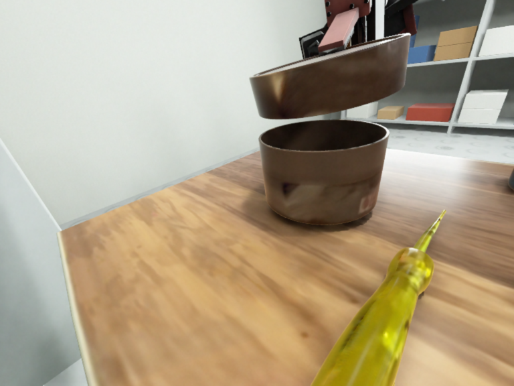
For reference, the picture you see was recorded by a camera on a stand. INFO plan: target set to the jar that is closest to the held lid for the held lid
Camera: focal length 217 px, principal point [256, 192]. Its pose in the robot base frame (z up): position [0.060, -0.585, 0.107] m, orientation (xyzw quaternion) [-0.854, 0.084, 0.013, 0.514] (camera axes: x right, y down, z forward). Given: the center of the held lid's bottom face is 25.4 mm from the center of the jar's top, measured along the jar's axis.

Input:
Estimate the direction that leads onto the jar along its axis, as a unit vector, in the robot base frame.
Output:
[0.00, 0.00, -1.00]

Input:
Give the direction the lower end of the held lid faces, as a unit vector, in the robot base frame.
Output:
[0.14, 0.02, -0.99]

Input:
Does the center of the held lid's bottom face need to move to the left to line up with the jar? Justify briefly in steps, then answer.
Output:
Lower end at [323, 97], jar at [319, 132]
Gap along the axis ≈ 25.4 mm
Pushed straight on, it lands at [322, 132]
Its miss has a component of 3.8 px to the right
Scale that way ≈ 1.33 px/mm
Offset = 3.8 / 1.33 = 2.9 mm
So: Yes

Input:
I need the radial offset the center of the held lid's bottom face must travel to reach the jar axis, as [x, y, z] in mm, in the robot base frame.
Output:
[-1.7, 3.5, 0.0]

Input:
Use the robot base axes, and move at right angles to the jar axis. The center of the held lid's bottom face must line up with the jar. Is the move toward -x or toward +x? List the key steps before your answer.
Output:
Move to the right ≈ -2.9 mm, along [0.93, -0.38, 0.00]
Move further from the camera ≈ 2.6 mm, along [0.38, 0.93, 0.00]
x: -2.9 × 0.93 + 2.6 × 0.38 = -1.7 mm
So: -x

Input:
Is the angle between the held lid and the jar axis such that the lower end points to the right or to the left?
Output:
Right

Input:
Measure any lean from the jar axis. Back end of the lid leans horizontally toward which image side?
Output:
Left

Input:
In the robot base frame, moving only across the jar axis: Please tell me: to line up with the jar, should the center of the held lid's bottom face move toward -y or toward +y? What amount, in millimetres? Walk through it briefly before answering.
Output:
Move to the right ≈ -2.9 mm, along [0.93, -0.38, 0.00]
Move further from the camera ≈ 2.6 mm, along [0.38, 0.93, 0.00]
y: -2.9 × -0.38 + 2.6 × 0.93 = 3.5 mm
So: 3.5 mm +y

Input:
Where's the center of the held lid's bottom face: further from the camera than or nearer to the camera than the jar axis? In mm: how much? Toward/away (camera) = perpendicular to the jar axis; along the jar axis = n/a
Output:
Hard to tell from this view: probably between 13.0 mm nearer and 0.0 mm. A closer look or another angle would help.

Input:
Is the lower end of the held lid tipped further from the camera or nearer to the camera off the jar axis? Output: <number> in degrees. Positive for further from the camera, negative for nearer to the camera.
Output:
4
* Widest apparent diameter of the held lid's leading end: 148 px
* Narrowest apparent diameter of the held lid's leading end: 27 px
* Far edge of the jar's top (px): [319, 119]
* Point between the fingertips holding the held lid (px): [333, 71]
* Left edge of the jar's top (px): [259, 134]
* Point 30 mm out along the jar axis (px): [320, 90]
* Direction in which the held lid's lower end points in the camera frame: [0.24, 0.83, 0.49]
